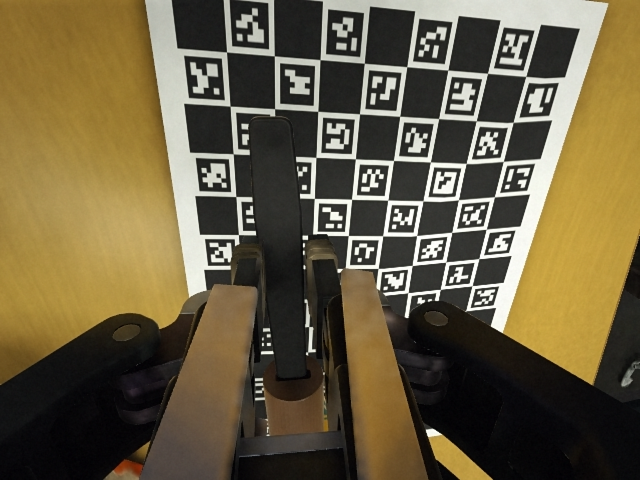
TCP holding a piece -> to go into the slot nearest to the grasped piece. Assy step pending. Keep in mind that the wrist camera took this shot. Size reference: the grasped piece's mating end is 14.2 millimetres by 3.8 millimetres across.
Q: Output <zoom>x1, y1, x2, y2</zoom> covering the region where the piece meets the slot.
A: <zoom>230, 270, 370, 410</zoom>
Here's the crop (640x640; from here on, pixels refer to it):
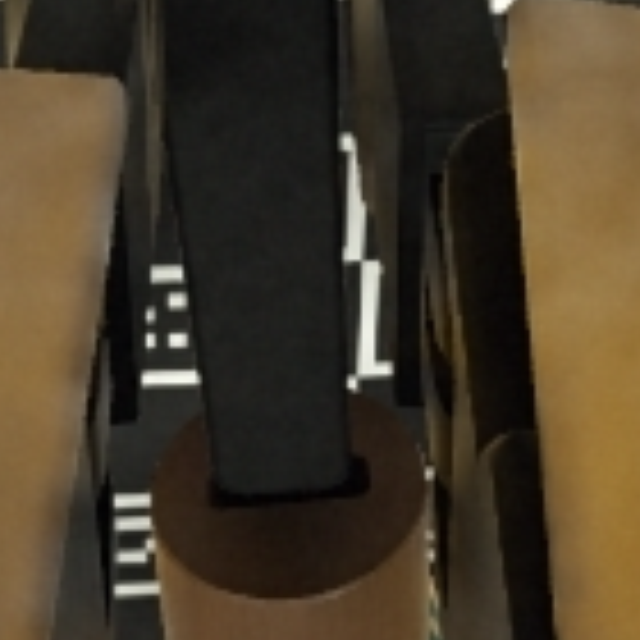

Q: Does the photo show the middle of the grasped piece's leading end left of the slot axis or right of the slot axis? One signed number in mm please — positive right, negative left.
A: -0.4

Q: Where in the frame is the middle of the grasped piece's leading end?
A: [284, 481]

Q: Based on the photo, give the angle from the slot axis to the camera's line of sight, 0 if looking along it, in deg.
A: 42

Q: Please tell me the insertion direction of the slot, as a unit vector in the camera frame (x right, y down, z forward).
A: [0.01, 0.89, 0.46]

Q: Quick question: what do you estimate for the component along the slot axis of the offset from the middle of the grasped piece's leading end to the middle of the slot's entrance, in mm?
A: 3.1

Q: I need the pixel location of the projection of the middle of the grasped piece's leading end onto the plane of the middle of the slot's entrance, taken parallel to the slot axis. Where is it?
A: [286, 505]
